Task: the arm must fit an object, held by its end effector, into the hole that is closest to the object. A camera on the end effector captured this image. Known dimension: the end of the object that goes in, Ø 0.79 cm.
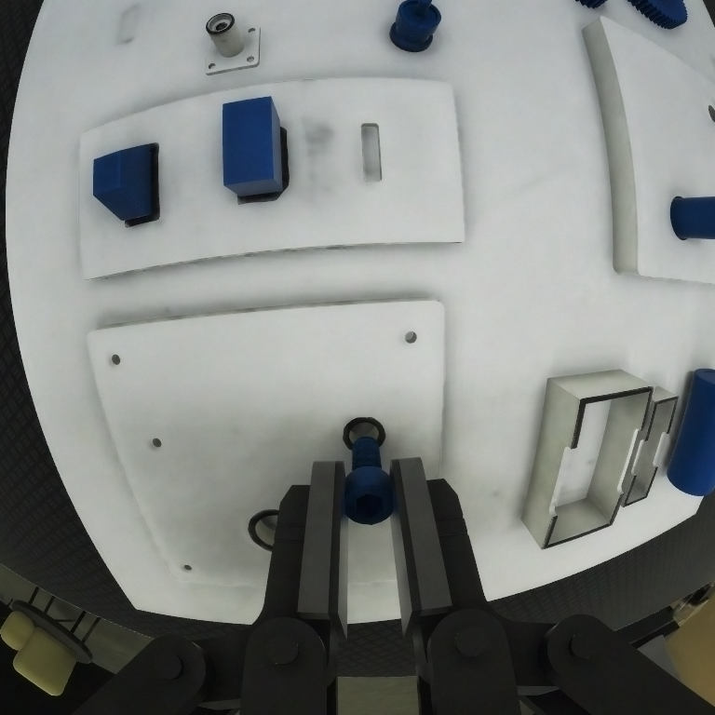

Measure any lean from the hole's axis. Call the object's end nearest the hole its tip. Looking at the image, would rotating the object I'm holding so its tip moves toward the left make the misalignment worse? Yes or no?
No
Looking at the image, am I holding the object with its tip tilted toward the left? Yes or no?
No
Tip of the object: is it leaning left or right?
Right.
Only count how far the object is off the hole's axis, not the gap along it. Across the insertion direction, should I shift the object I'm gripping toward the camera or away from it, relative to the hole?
I should shift it toward the camera.
